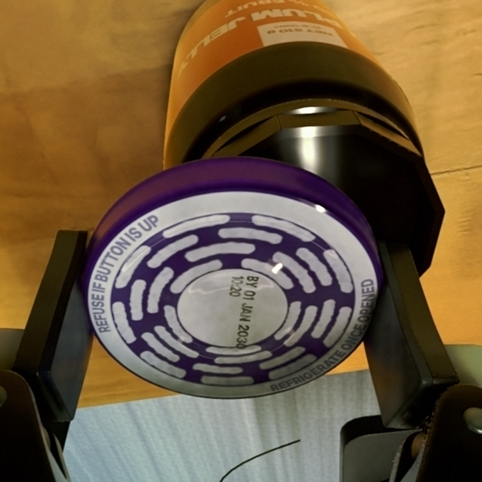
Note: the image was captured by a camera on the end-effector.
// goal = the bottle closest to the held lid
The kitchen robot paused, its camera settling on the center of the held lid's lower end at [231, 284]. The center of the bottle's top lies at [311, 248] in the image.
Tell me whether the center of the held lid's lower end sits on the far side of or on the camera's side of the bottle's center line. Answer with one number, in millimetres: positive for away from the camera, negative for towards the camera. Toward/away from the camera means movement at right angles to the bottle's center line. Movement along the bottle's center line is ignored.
+3.6
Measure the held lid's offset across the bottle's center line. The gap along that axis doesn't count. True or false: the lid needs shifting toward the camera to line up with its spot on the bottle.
True
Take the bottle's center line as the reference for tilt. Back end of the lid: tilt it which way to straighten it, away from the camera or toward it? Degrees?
Toward the camera, 2°
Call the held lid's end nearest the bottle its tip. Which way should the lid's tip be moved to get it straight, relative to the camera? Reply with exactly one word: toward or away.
away
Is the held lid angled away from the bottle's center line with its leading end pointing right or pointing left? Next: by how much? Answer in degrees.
Right, 1°
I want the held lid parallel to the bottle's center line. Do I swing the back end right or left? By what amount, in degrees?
Right, 1°
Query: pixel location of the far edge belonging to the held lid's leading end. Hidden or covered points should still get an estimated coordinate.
[253, 372]
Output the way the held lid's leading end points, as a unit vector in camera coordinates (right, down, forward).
[-0.01, -0.66, 0.75]
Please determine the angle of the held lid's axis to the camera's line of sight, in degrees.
43°
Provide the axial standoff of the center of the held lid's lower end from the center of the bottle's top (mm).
3.6 mm
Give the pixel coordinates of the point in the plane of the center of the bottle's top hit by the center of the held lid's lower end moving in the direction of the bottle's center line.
[230, 275]
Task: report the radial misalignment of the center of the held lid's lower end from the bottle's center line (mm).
19.9 mm
